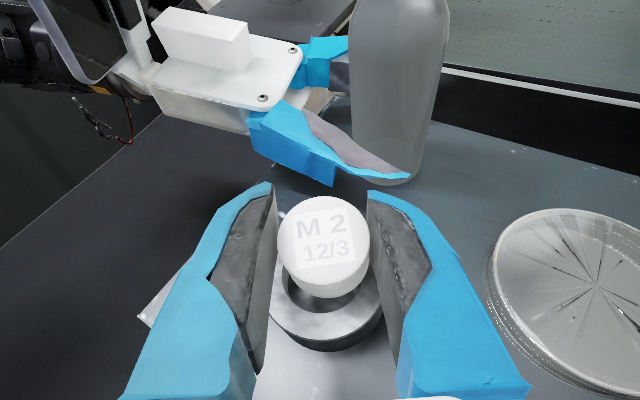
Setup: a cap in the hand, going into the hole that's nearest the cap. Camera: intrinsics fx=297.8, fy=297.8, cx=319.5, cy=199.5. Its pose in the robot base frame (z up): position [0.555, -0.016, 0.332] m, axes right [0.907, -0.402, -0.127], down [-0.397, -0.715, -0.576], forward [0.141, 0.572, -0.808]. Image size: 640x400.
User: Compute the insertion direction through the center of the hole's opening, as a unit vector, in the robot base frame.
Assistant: [0.00, 0.00, -1.00]
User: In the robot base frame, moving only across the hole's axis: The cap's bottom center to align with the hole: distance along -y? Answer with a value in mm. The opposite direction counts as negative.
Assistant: 0.8
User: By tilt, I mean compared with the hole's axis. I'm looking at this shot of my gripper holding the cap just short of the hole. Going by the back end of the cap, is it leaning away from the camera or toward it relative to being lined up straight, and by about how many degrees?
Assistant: Toward the camera, 9°
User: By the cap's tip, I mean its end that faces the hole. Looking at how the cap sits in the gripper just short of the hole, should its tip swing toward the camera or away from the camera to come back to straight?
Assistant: Its tip should swing 9° toward the camera.
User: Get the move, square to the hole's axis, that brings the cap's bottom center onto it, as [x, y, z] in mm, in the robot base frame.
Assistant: [-5.3, -0.8, 0.0]
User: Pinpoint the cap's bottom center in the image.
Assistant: (327, 255)
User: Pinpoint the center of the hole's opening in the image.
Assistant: (321, 270)
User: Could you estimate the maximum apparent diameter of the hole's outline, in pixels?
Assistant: 82
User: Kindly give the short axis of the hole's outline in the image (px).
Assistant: 77
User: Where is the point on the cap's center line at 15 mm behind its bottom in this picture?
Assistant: (325, 245)
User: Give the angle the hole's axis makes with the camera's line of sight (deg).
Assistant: 23
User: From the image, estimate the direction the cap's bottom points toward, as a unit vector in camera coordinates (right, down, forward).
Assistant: [0.10, 0.45, 0.89]
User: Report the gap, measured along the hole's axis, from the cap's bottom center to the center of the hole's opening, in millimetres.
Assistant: 13.1
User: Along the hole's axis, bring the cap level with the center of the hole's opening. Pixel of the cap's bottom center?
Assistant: (330, 265)
